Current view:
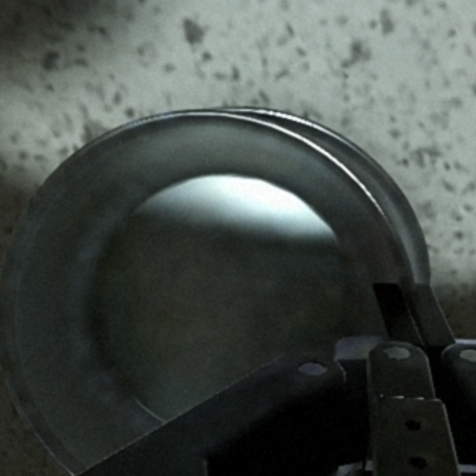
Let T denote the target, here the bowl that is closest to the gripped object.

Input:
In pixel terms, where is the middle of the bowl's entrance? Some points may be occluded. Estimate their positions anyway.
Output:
x=244, y=296

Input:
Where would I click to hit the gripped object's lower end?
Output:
x=226, y=309

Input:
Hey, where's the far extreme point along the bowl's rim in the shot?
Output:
x=202, y=424

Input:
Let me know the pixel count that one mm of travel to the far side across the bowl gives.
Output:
2.4

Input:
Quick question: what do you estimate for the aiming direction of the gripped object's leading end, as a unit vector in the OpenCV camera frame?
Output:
[0.07, -0.14, 0.99]

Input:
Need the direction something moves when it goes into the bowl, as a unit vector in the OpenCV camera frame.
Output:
[0.09, -0.48, 0.87]

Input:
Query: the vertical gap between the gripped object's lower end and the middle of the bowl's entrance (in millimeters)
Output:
24 mm

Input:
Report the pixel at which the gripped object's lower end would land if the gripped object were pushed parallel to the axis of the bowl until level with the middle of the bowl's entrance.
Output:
x=237, y=277

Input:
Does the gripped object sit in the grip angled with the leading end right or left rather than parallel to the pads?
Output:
right

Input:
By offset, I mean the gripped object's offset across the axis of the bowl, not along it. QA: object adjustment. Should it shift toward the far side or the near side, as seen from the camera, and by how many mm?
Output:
Far side, 6 mm

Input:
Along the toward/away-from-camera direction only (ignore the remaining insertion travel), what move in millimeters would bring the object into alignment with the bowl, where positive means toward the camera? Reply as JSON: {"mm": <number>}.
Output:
{"mm": -6}

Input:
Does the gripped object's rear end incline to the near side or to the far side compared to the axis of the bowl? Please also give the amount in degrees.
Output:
near side, 21°

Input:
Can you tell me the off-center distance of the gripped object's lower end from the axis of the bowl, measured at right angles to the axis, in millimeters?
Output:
8 mm
